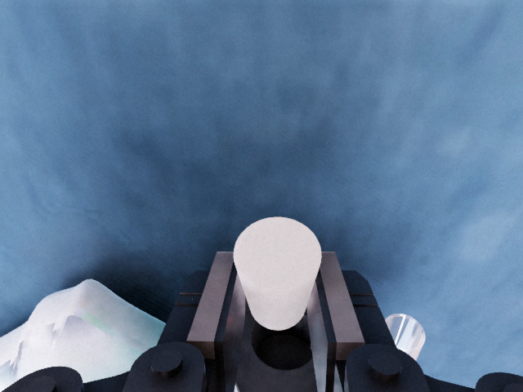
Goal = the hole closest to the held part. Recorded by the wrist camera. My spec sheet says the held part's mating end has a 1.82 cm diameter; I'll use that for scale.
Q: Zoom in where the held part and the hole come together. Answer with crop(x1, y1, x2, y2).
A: crop(160, 142, 410, 392)
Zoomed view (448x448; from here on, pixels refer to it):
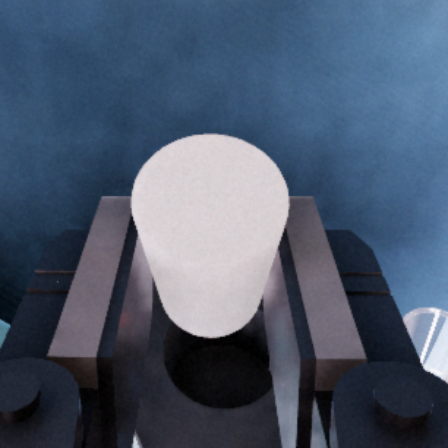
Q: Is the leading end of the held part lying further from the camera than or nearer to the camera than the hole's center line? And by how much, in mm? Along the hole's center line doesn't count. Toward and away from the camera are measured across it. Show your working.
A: Leading end at [210, 288], hole at [223, 349]
Gap along the axis ≈ 20.4 mm
Pushed straight in, it lands at [211, 358]
Its miss has a component of 9.0 px nearer to the camera
Scale that way ≈ 5.26 px/mm
Offset = 9.0 / 5.26 = 1.7 mm
So: Nearer, 1.7 mm
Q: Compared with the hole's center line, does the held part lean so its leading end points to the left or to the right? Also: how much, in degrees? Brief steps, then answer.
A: Leading end at [210, 288]
20 mm back along its center line: [210, 224]
If it were straight, that would be at [209, 202]
The difference has a component of 0.7 px to the right
At about 7.39 px/mm, that's 0.7 / 7.39 = 0.1 mm
Its rear end leans asin(0.1 / 20) = 0° that way
So: 0°
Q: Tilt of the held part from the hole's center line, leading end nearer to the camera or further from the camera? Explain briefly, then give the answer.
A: If it were straight, the held part would be seen about 35° from end-on
It's seen about 25° from end-on
Its rear end leans 35 - 25 = 10° nearer to the camera, so its leading end points further from the camera
So: Further
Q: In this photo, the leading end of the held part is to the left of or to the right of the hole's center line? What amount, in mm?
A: Left, 2.1 mm
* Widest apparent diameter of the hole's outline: 121 px
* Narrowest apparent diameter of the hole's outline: 110 px
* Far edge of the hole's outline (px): [222, 297]
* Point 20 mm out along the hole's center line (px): [223, 281]
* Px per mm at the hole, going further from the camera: 5.2
